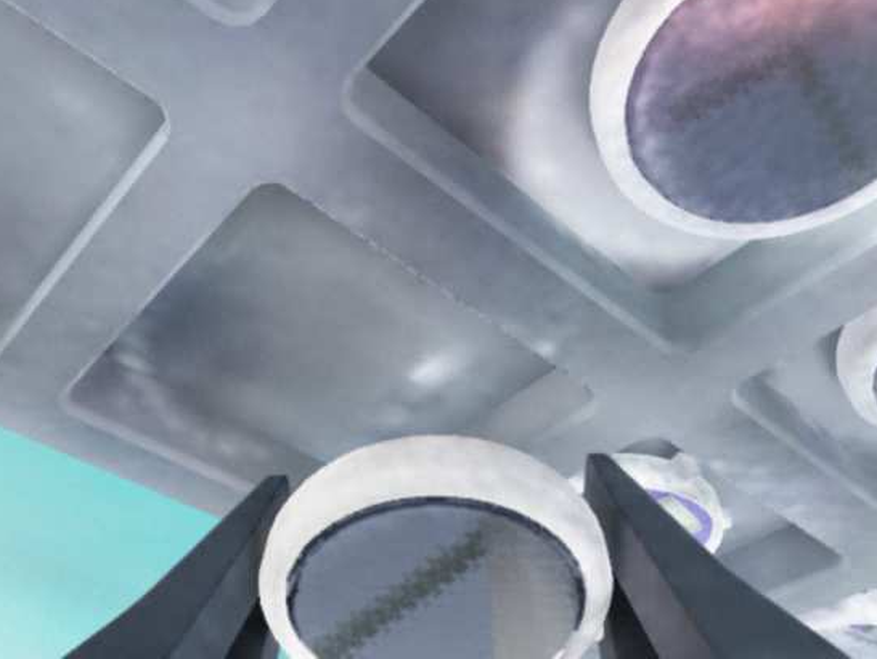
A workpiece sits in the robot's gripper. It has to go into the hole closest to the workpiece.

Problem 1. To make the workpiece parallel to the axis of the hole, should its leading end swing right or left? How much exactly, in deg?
0°
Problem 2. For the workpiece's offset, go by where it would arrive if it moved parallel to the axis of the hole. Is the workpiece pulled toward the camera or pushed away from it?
pushed
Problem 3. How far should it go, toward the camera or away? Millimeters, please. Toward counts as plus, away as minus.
+1.0 mm
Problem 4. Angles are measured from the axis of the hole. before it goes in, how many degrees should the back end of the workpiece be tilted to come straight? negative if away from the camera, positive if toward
-12°
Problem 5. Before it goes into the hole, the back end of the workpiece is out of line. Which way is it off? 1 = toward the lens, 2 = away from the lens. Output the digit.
1
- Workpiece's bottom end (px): [436, 553]
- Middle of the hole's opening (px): [329, 404]
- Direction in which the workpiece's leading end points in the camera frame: [-0.01, -0.40, 0.91]
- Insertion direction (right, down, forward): [0.01, -0.59, 0.81]
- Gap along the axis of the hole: 22.1 mm
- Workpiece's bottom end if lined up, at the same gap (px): [304, 540]
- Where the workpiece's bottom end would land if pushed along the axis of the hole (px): [440, 417]
